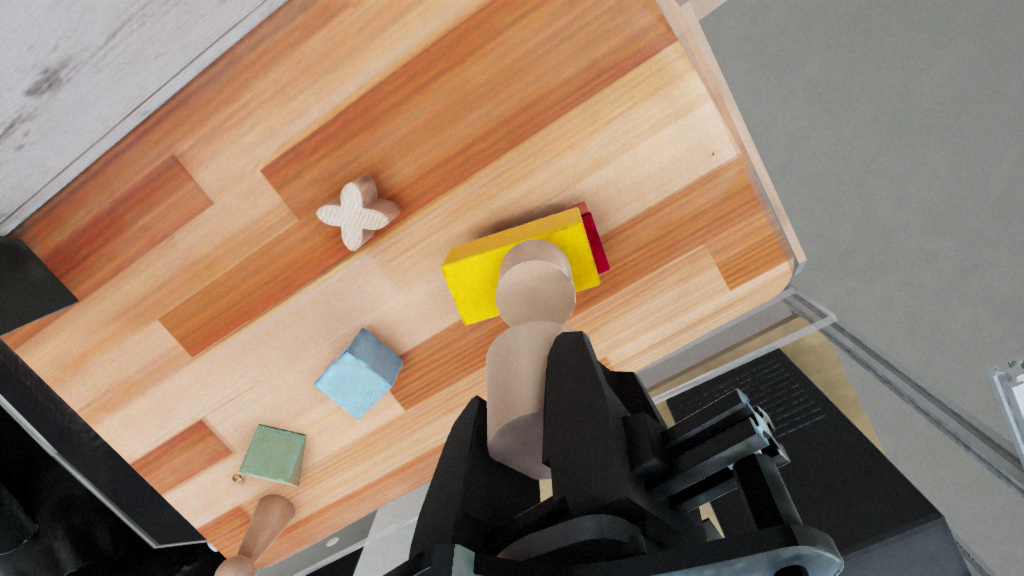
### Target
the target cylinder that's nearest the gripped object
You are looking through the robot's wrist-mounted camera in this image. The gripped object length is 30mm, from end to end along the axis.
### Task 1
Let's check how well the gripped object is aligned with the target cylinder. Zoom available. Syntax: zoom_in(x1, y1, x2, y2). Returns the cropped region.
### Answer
zoom_in(400, 190, 650, 440)
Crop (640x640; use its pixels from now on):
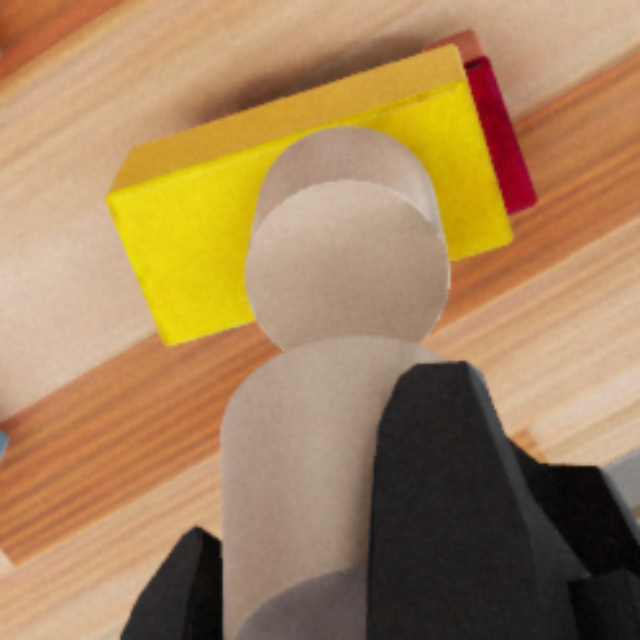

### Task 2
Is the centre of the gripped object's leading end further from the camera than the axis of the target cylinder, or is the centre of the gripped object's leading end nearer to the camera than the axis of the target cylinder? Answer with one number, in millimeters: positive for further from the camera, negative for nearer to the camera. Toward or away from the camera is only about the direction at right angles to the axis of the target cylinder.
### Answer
3

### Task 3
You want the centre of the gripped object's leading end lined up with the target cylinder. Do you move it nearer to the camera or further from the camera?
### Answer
nearer

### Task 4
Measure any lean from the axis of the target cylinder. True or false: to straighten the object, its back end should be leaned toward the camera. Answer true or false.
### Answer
true

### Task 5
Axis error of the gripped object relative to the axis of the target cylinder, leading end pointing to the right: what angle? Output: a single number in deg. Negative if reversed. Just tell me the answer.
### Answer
-5
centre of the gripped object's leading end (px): x=349, y=427
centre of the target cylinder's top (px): x=347, y=279
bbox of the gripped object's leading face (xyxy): [220, 331, 478, 513]
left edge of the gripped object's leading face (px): x=220, y=435
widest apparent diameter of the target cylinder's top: 207 px
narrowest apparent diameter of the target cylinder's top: 192 px
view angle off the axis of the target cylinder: 21°

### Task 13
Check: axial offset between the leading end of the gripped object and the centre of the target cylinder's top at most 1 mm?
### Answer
no
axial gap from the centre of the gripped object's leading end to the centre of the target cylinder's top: 38 mm
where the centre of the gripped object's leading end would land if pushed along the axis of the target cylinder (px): x=348, y=300
